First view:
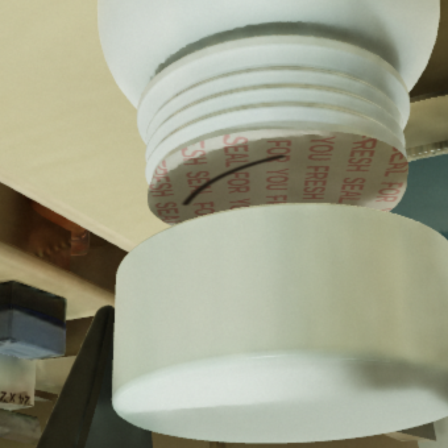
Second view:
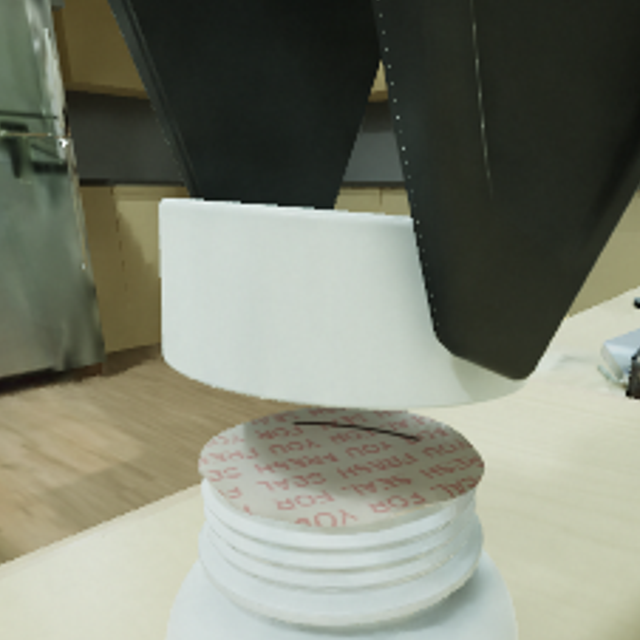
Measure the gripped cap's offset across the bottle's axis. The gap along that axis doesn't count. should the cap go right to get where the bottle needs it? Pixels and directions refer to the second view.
no

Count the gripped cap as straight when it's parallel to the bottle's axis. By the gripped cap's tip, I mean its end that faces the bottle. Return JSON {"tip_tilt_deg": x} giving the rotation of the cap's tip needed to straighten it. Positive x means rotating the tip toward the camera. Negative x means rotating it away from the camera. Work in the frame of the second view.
{"tip_tilt_deg": -2}

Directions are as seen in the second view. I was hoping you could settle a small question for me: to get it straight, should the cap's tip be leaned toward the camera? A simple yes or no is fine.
No

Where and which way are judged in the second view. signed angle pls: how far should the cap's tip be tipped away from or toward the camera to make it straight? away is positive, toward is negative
+2°

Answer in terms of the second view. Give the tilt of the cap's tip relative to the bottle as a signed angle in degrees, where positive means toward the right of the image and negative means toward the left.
-4°
